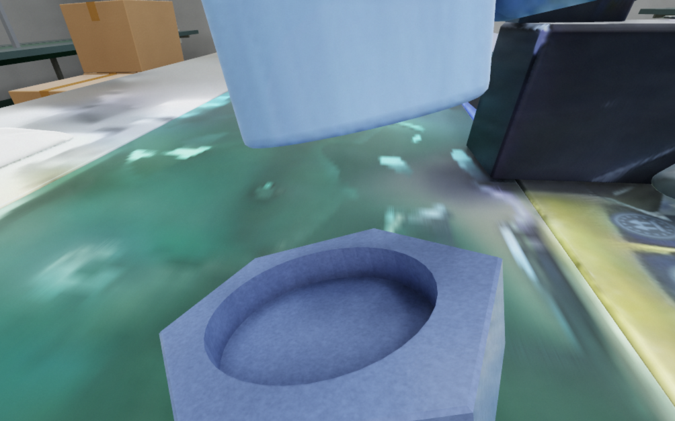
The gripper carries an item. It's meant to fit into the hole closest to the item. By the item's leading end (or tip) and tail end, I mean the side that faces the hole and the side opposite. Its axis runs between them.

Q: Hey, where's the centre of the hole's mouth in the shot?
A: (312, 298)
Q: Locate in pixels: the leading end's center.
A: (355, 119)
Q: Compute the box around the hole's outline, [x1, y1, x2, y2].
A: [203, 247, 436, 385]
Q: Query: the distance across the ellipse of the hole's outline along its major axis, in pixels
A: 240 px
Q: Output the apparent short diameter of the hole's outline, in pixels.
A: 125 px
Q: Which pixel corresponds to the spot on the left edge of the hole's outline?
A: (208, 321)
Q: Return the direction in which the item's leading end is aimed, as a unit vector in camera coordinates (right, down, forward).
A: [0.22, 0.87, 0.44]
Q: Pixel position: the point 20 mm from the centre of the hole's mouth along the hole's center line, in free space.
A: (289, 223)
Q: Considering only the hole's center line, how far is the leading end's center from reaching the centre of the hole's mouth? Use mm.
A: 36.2 mm
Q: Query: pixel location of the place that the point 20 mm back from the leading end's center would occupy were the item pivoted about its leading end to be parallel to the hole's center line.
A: (334, 16)
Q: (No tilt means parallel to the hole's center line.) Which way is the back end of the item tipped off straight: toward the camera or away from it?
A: The back end is tipped toward the camera.
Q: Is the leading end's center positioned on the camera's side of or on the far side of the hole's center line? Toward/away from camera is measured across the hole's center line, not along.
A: Far side
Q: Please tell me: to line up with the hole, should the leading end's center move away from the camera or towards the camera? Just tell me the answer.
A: Towards
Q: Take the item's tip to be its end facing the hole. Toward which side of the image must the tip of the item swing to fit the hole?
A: Right
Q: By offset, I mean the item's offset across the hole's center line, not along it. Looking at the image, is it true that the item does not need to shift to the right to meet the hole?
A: Yes
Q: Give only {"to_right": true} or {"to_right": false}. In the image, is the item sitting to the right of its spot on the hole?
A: {"to_right": true}
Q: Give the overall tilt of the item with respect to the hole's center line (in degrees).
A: 4.6°
